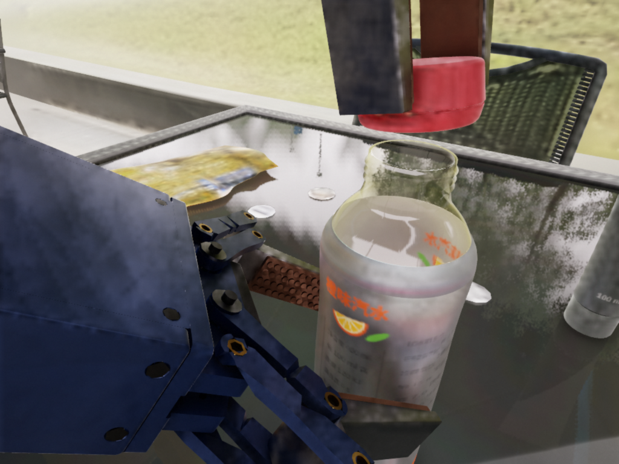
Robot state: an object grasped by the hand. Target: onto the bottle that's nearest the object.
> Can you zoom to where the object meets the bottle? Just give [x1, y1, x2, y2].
[330, 50, 510, 230]
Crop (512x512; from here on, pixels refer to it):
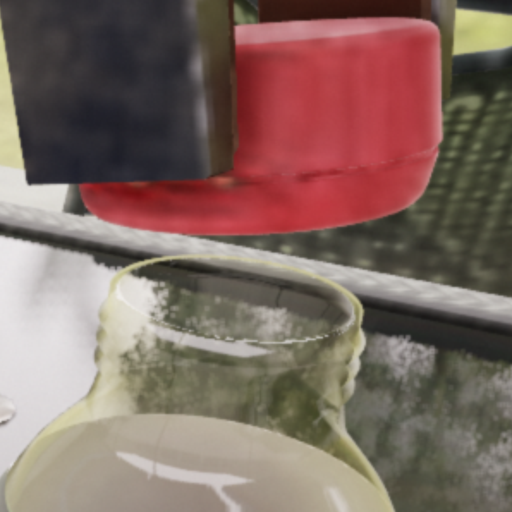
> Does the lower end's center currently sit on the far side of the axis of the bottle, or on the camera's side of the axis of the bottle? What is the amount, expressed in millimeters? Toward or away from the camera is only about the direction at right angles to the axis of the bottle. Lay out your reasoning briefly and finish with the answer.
Lower end at [247, 202], bottle at [233, 295]
Gap along the axis ≈ 11.0 mm
Pushed straight on, it lands at [231, 294]
Its miss has a component of 0.3 px away from the camera
Scale that way ≈ 2.84 px/mm
Offset = 0.3 / 2.84 = 0.1 mm
Answer: Far side, 0.1 mm
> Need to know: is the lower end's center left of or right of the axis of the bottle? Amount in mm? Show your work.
Lower end at [247, 202], bottle at [233, 295]
Gap along the axis ≈ 11.0 mm
Pushed straight on, it lands at [231, 294]
Its miss has a component of 2.2 px left
Scale that way ≈ 8.58 px/mm
Offset = 2.2 / 8.58 = 0.3 mm
Answer: Left, 0.3 mm
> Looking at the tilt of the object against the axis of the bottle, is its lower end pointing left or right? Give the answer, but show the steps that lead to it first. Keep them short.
Lower end at [247, 202]
10 mm back along its center line: [251, 110]
If it were straight, that would be at [263, 111]
The difference has a component of 12.5 px left
At about 9.34 px/mm, that's 12.5 / 9.34 = 1.3 mm
Its back end leans asin(1.3 / 10) = 7° that way, so its lower end points right
Answer: Right
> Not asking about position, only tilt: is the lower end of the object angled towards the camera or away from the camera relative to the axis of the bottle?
Towards
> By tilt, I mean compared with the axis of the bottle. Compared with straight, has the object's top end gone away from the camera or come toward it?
Away
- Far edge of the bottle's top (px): [240, 256]
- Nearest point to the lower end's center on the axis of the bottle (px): [249, 202]
